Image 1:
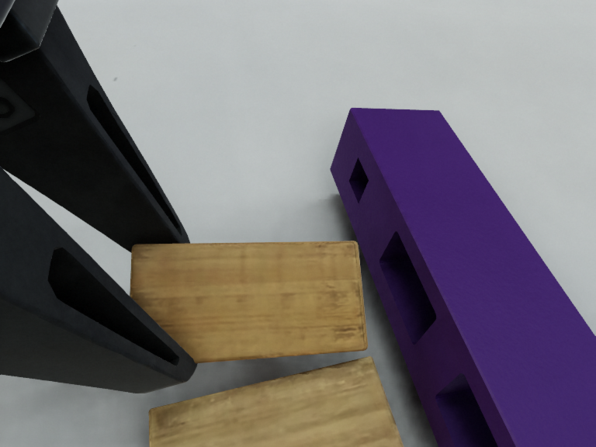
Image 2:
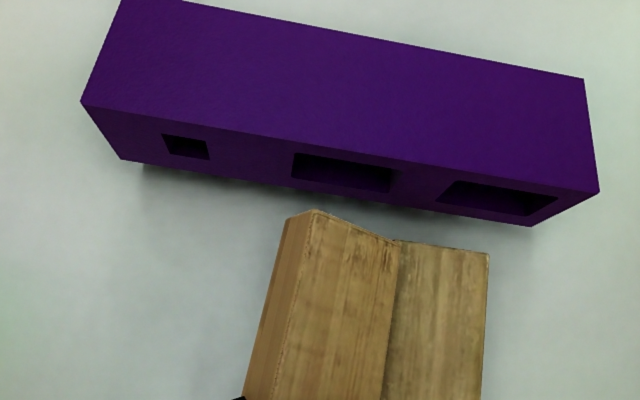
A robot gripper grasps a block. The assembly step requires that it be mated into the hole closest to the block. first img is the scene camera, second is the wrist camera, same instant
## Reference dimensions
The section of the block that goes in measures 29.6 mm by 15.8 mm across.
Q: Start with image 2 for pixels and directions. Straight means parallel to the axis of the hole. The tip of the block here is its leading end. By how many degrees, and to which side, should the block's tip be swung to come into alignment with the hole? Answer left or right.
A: 4.7 degrees, left
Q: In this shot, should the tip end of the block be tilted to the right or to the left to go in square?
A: It should be tilted to the left.
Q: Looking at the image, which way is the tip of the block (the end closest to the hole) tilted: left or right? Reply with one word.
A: right
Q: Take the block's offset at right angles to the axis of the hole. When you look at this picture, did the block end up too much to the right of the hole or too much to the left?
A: right
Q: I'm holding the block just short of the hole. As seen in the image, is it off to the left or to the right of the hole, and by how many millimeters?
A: To the right, 1.6 mm
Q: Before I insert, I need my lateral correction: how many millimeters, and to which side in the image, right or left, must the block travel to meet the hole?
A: 1.6 mm, left
